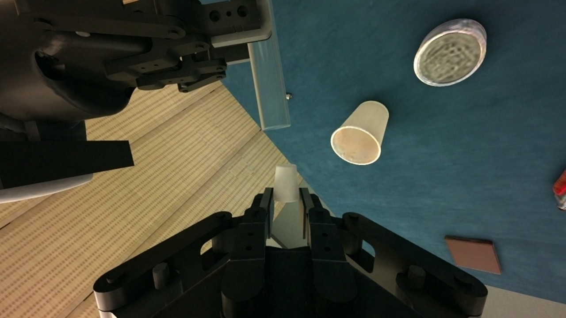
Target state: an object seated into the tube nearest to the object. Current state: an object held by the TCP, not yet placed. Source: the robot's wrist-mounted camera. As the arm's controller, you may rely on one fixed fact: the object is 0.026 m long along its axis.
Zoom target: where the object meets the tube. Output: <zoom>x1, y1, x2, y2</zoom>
<zoom>210, 90, 330, 210</zoom>
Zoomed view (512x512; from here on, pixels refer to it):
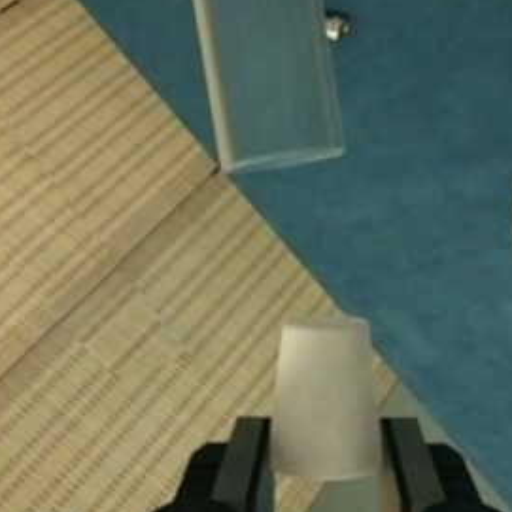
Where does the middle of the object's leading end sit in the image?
(326, 319)
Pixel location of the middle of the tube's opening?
(284, 163)
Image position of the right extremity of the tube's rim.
(339, 154)
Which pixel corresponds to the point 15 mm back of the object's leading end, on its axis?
(325, 403)
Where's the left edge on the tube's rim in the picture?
(229, 172)
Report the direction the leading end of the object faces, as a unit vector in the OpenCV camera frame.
[0.01, -1.00, -0.10]
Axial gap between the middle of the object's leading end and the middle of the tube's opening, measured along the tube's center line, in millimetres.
28.0 mm
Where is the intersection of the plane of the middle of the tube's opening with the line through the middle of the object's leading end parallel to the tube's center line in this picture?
(301, 162)
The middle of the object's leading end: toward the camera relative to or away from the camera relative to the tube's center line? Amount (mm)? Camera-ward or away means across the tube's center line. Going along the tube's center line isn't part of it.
Can't tell exactly from this view: probably between 1.0 mm toward and 20.0 mm away. I'd look again from closer, or from another side.
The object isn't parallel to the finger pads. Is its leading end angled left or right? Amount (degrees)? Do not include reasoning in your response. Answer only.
0 degrees
